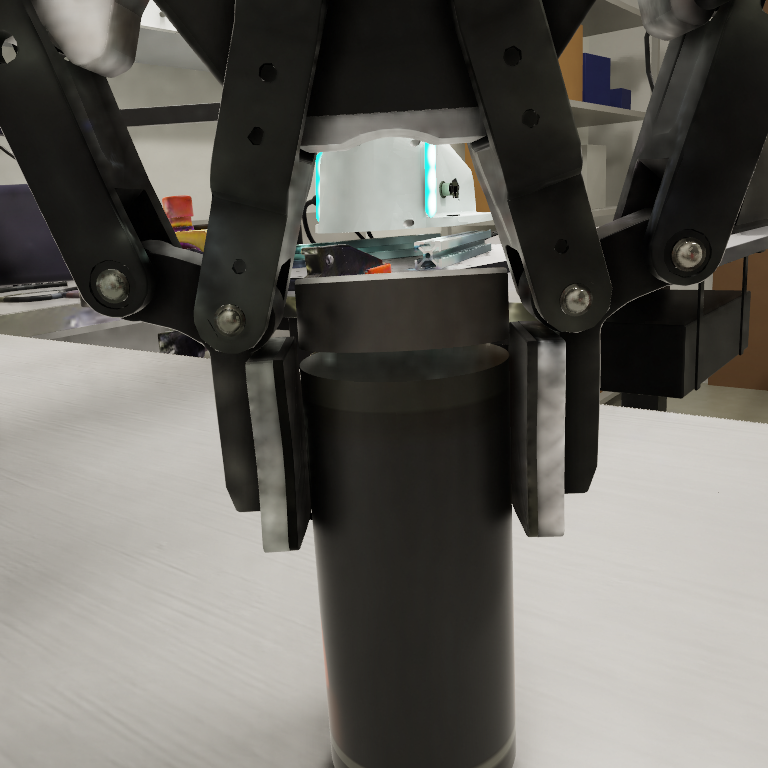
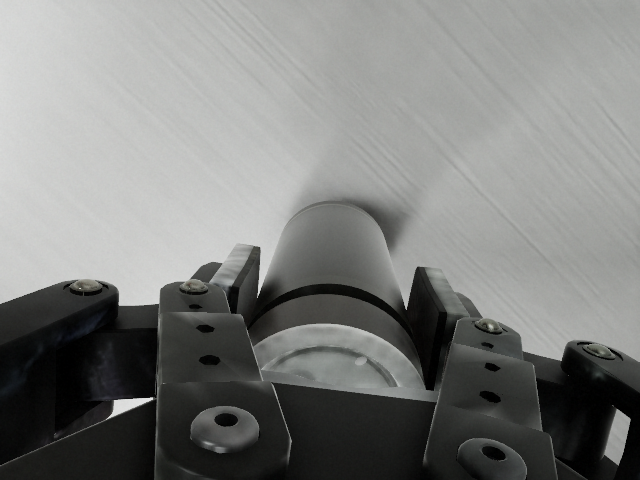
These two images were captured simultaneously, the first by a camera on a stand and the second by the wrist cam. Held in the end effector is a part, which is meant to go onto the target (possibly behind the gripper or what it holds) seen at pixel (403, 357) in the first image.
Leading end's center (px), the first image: (403, 341)
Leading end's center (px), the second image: (327, 378)
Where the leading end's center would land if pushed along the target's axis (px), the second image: (327, 371)
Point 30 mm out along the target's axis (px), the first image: (395, 197)
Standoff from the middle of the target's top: 3 mm
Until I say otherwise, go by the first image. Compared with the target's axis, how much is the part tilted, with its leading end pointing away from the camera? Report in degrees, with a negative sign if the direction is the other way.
-6
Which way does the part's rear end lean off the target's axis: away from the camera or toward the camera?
Away
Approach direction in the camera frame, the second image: [0.02, -0.26, 0.97]
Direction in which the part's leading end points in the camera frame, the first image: [0.06, 0.99, 0.14]
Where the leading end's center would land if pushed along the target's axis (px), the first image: (404, 356)
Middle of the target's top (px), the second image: (328, 369)
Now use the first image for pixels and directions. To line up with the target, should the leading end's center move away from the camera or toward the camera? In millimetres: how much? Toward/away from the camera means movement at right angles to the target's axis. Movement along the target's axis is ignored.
Toward, 1 mm
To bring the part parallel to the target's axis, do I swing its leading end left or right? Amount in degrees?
0°
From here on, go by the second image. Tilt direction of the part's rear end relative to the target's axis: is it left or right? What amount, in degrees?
Left, 1°
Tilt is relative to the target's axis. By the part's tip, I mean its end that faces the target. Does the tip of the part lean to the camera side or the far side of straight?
It leans to the camera side, by 6°.
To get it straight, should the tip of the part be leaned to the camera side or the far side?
Lean it 6° to the far side.
